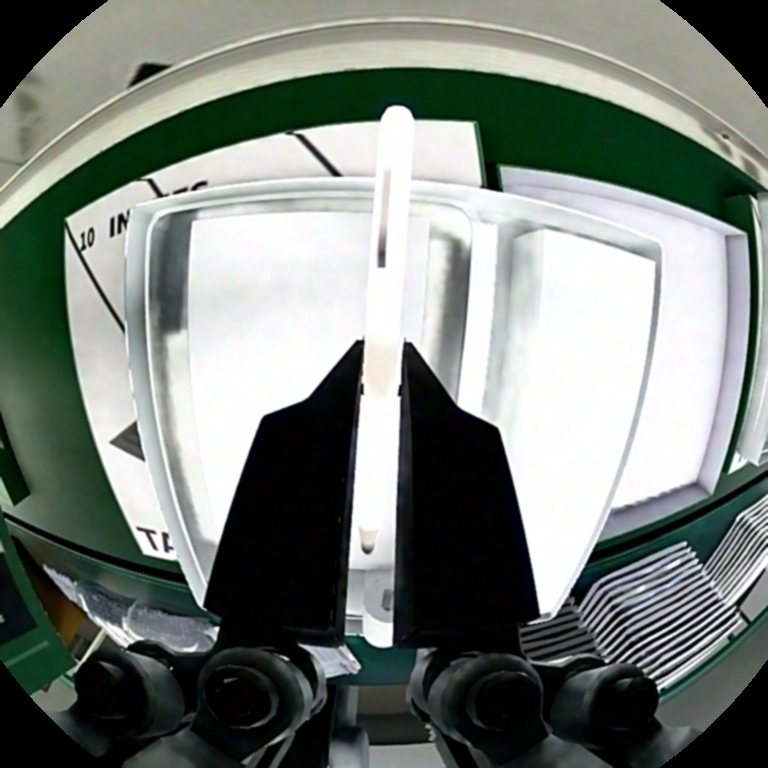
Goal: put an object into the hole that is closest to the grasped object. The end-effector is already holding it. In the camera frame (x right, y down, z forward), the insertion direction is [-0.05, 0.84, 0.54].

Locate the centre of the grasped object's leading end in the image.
[367, 551]
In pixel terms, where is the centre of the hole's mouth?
[389, 599]
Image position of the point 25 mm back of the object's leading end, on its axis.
[371, 491]
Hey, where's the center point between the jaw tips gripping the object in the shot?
[380, 345]
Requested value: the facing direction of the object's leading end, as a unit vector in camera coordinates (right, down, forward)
[-0.07, 0.95, 0.32]
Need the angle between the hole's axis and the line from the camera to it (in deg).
20
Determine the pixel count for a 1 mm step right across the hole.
2.7
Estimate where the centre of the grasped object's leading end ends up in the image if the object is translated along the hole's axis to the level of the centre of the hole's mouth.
[366, 580]
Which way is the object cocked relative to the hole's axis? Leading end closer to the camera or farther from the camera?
closer
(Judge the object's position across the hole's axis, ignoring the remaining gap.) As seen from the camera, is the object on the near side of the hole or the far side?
far
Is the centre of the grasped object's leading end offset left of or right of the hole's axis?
left
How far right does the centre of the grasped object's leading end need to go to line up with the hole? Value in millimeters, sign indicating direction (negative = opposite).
9
